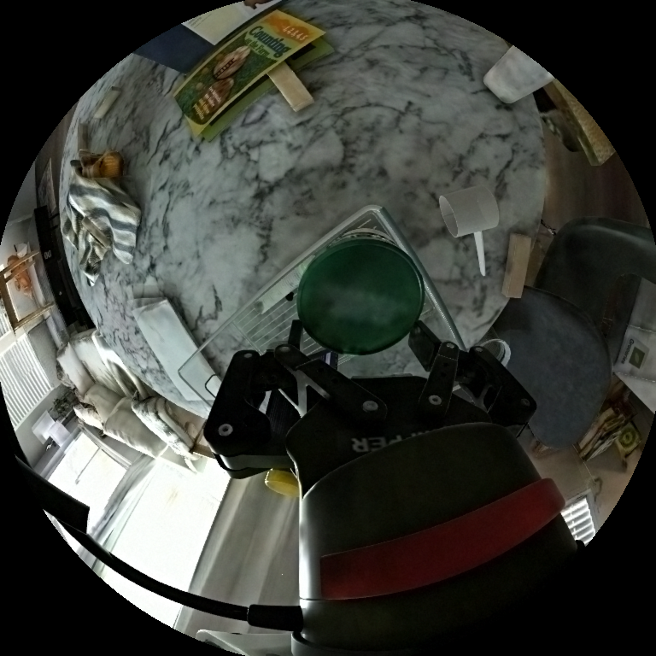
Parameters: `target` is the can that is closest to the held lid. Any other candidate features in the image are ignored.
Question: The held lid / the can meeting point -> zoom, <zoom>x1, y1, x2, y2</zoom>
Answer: <zoom>240, 170, 460, 390</zoom>
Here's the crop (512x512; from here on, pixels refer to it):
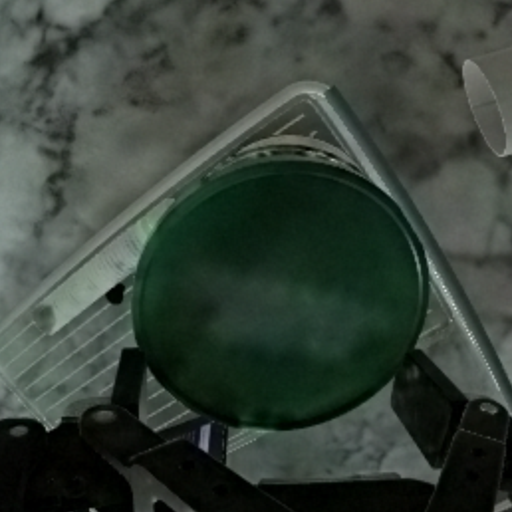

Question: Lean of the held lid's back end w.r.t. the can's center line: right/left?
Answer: Right

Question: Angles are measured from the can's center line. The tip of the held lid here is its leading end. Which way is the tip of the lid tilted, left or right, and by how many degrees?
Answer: Left, 13 degrees

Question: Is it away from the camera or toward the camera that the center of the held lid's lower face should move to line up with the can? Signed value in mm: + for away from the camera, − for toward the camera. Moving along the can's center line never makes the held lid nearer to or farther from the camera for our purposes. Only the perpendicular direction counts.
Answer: +1.7

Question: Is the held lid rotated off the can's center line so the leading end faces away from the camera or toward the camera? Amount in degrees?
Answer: 5° toward

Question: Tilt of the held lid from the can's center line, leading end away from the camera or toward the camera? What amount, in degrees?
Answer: 5° toward

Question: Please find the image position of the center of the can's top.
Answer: (287, 261)

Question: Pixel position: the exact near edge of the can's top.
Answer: (298, 143)

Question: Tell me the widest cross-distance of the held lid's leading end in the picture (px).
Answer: 293

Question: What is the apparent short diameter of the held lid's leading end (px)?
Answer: 260

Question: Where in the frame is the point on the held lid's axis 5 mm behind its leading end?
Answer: (286, 312)

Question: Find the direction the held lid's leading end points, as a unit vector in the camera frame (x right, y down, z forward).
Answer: [-0.04, -0.57, 0.82]

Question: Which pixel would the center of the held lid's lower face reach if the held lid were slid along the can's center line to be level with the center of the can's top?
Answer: (288, 257)
